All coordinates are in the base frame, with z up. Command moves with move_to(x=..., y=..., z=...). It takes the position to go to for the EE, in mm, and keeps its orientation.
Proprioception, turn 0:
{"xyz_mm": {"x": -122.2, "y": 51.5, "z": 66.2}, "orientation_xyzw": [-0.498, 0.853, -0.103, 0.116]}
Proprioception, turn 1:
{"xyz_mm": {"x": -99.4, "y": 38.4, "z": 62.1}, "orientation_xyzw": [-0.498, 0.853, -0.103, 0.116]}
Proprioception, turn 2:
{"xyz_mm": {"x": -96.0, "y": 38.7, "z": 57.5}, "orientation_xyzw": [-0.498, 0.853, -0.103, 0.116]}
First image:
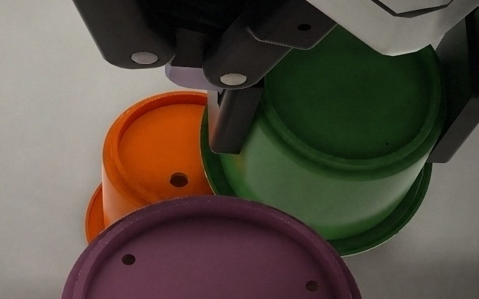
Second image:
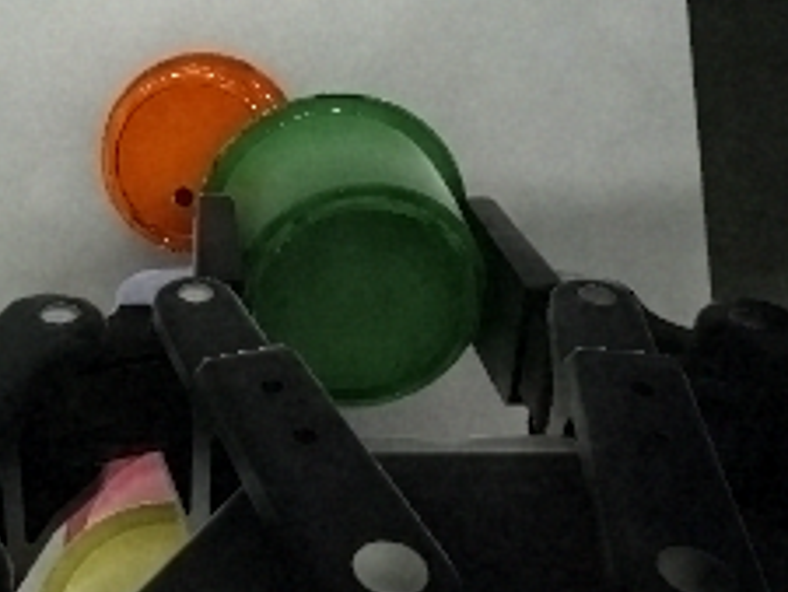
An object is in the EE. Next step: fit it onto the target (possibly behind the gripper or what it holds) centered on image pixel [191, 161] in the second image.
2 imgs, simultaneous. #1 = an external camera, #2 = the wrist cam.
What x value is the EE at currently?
-96.0
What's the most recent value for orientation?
[-0.498, 0.853, -0.103, 0.116]
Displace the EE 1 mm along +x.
move_to(x=-95.0, y=38.7, z=57.5)
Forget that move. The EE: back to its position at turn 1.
move_to(x=-99.4, y=38.4, z=62.1)
